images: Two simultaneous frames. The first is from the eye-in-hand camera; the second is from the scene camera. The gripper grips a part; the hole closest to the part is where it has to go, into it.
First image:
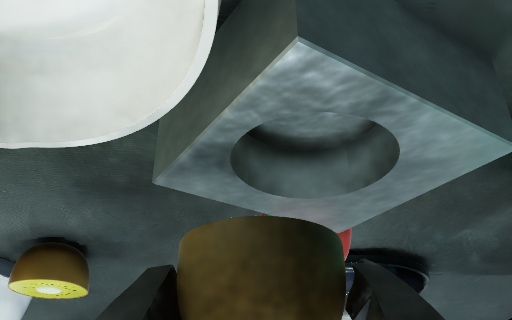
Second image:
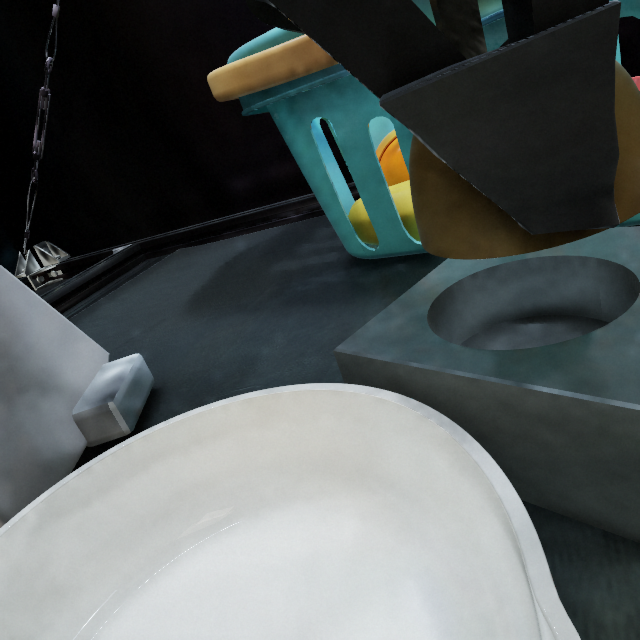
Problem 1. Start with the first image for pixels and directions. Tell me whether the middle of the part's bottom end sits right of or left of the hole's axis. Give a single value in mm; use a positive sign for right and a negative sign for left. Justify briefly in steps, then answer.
Leading end at (259, 246), hole at (312, 161)
Gap along the axis ≈ 26.5 mm
Pushed straight in, it lands at (258, 165)
Its miss has a component of 53.9 px left
Scale that way ≈ 3.22 px/mm
Offset = 53.9 / 3.22 = 16.7 mm
Final answer: -16.7
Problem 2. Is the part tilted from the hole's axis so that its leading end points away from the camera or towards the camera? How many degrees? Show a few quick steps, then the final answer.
If it were straight, the part would be seen about 70° from end-on
It's seen about 69° from end-on
Its back end leans 70 - 69 = 1° towards the camera, so its leading end points away from the camera
Final answer: Away, 1°
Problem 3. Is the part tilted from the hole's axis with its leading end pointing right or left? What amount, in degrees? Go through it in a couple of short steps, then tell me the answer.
Leading end at (259, 246)
10 mm back along its center line: (260, 281)
If it were straight, that would be at (259, 281)
The difference has a component of 0.4 px right
At about 3.64 px/mm, that's 0.4 / 3.64 = 0.1 mm
Its back end leans asin(0.1 / 10) = 1° that way, so its leading end points left
Final answer: Left, 1°
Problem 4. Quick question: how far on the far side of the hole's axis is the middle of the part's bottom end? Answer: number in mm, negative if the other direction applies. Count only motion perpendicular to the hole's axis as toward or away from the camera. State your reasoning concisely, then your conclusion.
The first image: leading end at (259, 246), hole at (312, 161)
The second image: leading end at (529, 217), hole at (524, 297)
Let g be the gap along the axis, d the offset away from the first image's camera, and s the offset to the right in the first image
s ≈ -16.7 mm
In the first image it looks 23.0 mm out along the axis: 0.87 g + 0.5 d + 0.03 s = 23.0
In the second image it looks 3.6 mm across the axis (right is positive): 0.99 d - 0.15 s = 3.6
Solving: g = 26.4 mm, d = 1.1 mm
Final answer: +1.1
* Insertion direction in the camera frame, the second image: [0.31, 0.87, 0.39]
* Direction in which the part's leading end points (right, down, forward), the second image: [0.32, 0.87, 0.38]
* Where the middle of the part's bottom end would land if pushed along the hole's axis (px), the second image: (546, 324)
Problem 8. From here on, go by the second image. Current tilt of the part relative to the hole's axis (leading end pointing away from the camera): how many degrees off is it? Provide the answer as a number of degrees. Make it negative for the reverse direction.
-1
